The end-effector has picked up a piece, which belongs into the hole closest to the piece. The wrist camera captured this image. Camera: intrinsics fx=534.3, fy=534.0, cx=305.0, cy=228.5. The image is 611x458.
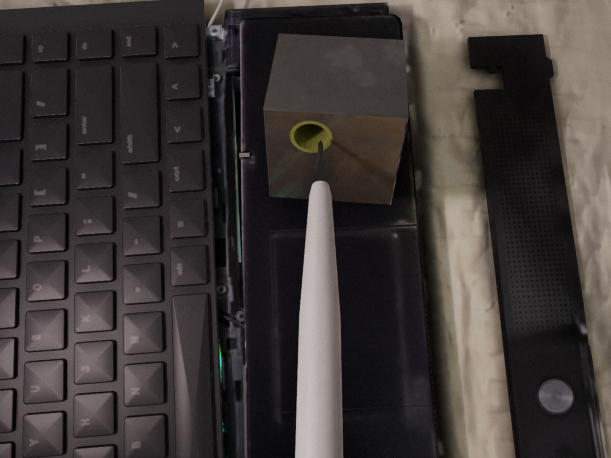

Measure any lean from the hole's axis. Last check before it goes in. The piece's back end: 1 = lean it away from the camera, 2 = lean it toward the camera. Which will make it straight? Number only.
2
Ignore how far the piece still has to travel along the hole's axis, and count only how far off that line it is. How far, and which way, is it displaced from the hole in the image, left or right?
3.2 mm right
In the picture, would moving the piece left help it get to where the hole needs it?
Yes
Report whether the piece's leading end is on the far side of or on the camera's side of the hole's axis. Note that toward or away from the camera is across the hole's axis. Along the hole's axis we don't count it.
camera's side
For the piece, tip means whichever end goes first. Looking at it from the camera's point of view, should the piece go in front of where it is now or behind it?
behind
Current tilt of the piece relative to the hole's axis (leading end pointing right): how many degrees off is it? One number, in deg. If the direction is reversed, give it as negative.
-4
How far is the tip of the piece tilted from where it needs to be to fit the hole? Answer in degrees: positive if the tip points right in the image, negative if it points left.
-4°
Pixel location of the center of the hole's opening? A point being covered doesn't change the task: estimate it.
[311, 137]
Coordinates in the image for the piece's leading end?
[320, 140]
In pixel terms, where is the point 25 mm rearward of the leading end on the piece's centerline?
[320, 201]
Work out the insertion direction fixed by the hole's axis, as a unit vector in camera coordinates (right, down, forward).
[0.08, -0.78, 0.62]
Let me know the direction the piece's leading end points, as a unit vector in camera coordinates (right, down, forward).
[0.02, -0.81, 0.58]
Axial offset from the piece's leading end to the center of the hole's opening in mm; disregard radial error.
2.8 mm
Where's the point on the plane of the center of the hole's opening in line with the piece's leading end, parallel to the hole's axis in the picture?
[321, 134]
